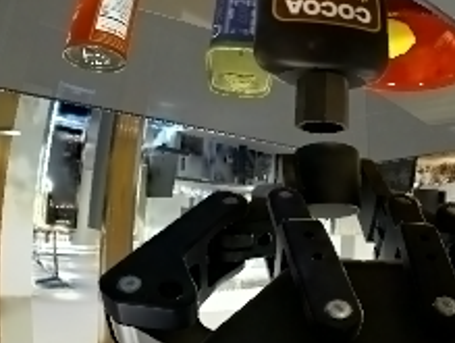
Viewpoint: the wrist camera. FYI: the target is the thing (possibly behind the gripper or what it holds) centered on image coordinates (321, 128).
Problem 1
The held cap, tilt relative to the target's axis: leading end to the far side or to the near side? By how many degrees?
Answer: 11.1° to the far side

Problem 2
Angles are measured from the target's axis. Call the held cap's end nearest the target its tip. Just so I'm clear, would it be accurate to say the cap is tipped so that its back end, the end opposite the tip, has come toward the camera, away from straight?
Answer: Yes

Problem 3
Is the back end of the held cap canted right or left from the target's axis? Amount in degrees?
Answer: 2.0° right

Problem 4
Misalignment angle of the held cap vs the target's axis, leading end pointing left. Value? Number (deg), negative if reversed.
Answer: 2.0

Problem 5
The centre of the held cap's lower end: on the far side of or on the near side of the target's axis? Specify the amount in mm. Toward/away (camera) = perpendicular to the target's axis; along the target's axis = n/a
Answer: Can't tell exactly from this view: probably between 6.0 mm to the near side and 10.0 mm to the far side. I'd look again from closer, or from another side.

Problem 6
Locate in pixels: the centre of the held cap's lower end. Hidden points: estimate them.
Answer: (326, 155)

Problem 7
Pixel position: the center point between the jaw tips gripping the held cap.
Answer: (323, 175)

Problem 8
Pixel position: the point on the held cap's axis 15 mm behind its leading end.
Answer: (326, 186)

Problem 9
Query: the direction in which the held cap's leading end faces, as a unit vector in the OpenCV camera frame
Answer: [0.06, -0.93, 0.36]

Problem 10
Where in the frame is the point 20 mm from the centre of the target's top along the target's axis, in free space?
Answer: (320, 170)

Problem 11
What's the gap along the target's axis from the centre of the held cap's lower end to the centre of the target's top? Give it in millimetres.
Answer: 13.1 mm

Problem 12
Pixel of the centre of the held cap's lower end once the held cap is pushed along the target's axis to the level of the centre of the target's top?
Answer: (327, 126)
